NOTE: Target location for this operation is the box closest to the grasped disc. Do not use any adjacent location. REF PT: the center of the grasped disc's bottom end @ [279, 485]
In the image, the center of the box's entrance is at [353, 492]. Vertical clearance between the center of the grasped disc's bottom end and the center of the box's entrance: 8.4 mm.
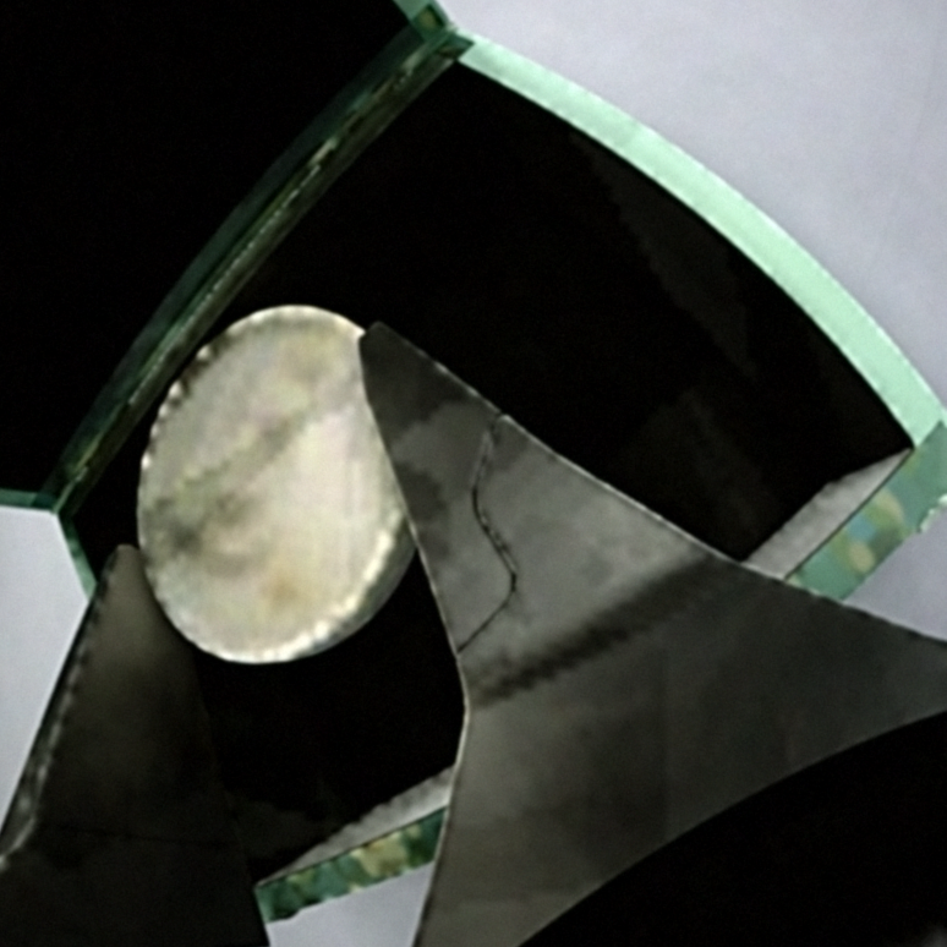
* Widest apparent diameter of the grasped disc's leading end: 339 px
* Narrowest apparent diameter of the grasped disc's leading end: 255 px
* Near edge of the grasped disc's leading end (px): [432, 506]
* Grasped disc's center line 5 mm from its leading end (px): [258, 480]
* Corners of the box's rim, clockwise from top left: [456, 60], [916, 446], [249, 889], [73, 519]
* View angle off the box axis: 32°
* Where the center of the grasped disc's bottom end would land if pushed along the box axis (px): [309, 489]
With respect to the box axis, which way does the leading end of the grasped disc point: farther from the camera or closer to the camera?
Closer
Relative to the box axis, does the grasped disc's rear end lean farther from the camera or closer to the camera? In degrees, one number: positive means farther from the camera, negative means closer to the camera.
3
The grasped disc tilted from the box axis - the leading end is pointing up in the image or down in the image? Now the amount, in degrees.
5° down
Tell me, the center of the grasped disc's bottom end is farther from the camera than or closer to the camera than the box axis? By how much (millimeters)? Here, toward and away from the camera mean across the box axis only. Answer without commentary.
9 mm farther
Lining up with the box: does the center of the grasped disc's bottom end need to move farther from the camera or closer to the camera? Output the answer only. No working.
Closer
